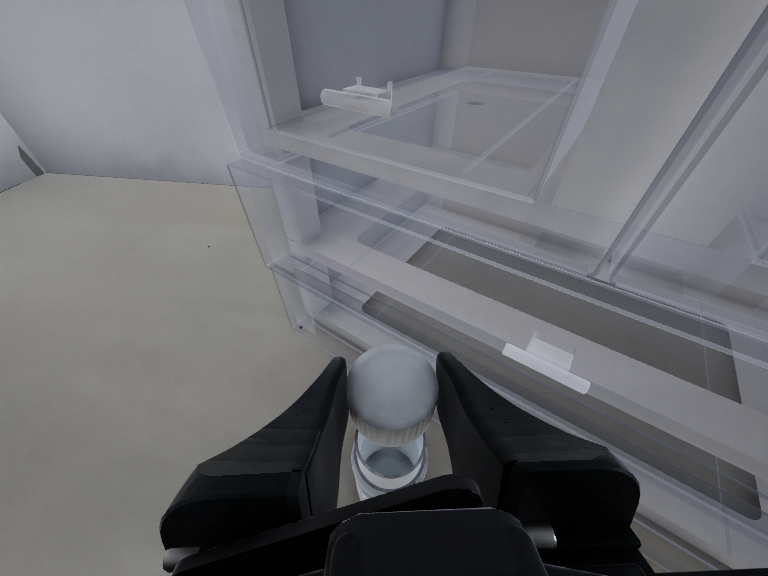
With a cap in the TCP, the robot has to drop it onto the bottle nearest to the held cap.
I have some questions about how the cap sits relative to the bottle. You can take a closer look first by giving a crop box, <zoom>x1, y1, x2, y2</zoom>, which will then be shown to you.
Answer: <zoom>300, 330, 490, 520</zoom>
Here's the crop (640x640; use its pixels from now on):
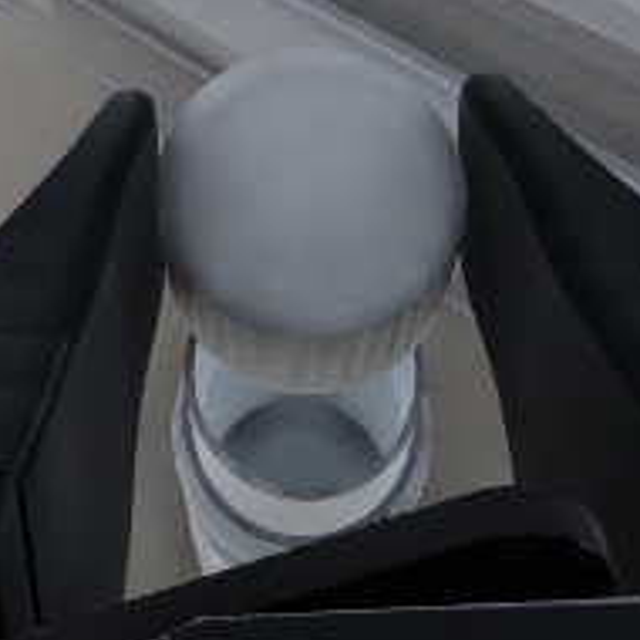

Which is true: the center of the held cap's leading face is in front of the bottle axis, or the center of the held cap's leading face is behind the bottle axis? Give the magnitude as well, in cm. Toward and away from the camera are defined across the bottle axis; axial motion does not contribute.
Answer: 1.0 cm behind

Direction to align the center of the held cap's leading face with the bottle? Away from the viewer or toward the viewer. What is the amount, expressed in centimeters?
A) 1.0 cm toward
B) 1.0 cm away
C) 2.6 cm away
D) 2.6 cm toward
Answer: A

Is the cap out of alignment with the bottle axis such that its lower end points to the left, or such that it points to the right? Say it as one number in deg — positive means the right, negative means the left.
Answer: 0

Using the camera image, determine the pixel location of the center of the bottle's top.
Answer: (304,362)

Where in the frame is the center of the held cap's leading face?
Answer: (307,244)

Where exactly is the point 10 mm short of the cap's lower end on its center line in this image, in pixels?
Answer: (309,207)

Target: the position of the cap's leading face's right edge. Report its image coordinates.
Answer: (449,253)

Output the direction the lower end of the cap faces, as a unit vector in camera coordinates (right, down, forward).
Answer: [0.00, 0.71, 0.70]

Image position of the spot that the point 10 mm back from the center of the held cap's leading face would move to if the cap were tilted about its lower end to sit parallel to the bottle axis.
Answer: (309,205)

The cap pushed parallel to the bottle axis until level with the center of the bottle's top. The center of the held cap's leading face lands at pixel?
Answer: (305,286)

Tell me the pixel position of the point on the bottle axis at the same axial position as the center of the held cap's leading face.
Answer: (306,323)

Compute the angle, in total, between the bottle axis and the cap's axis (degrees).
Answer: 1
